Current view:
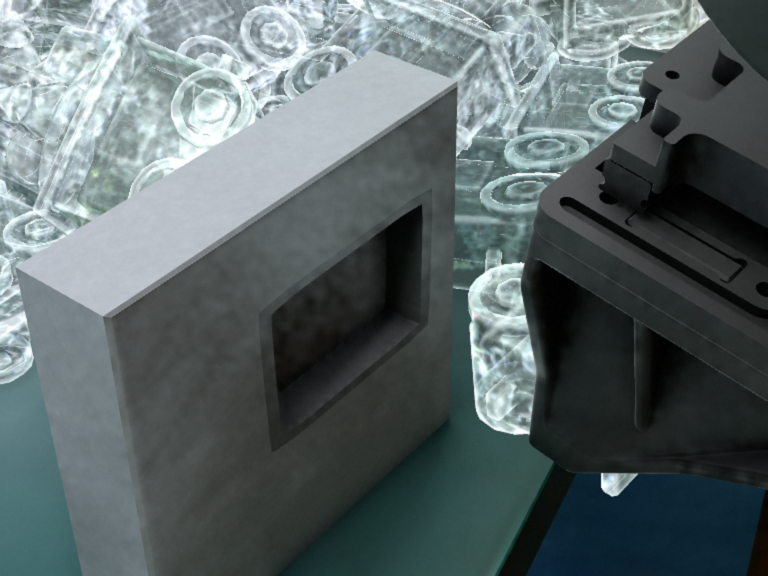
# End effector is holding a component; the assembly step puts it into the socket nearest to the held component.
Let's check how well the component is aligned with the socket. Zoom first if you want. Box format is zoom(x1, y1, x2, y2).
zoom(250, 20, 720, 490)
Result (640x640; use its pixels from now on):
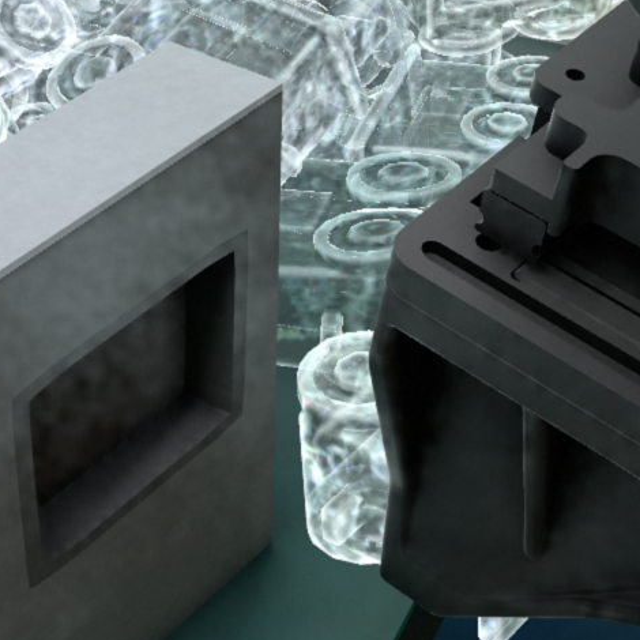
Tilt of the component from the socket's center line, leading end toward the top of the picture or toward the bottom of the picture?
down
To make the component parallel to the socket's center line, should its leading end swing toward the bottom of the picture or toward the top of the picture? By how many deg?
up, 2 degrees
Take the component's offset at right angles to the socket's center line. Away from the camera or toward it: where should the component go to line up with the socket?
Toward it
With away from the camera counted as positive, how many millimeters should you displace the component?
-23 mm
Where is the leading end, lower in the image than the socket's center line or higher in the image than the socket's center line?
higher
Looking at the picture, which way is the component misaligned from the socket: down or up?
Up
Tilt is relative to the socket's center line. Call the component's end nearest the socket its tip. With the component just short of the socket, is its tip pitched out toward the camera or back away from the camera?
Back away from the camera
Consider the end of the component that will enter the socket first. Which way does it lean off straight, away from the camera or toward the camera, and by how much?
Away from the camera, 3°
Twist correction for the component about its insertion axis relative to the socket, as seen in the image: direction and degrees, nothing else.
clockwise 2°
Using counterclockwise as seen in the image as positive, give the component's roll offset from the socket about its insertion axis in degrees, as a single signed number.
2
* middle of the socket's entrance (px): (140, 406)
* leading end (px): (359, 385)
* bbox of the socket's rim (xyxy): [27, 245, 235, 572]
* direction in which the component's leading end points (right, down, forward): [-0.77, -0.34, 0.54]
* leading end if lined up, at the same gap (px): (255, 463)
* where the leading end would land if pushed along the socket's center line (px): (247, 334)
